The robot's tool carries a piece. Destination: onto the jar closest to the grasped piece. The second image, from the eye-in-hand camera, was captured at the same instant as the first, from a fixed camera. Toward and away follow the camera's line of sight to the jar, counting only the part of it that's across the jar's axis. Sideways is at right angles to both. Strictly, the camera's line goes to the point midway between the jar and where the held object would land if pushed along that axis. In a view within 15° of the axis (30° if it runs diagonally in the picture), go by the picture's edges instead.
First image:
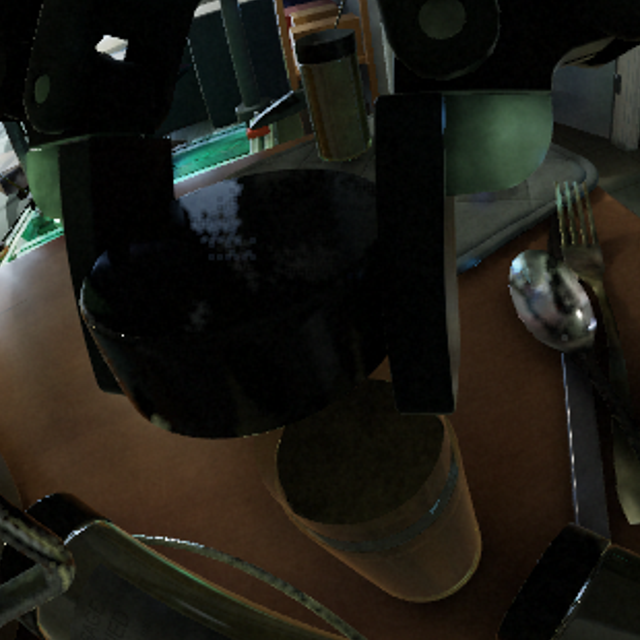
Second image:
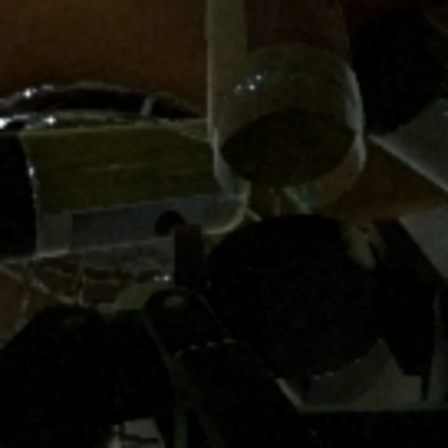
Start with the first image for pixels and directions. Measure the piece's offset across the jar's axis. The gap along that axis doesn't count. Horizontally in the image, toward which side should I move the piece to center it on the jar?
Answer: The right.
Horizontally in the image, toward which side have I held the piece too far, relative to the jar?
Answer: The left.
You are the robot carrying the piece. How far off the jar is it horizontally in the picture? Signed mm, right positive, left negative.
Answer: -3.5 mm
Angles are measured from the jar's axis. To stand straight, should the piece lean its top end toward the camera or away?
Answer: toward
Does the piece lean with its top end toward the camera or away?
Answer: away
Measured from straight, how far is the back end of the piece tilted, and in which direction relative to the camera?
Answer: 8°, away from the camera
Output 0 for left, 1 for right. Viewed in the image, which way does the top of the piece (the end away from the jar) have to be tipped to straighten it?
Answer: 0
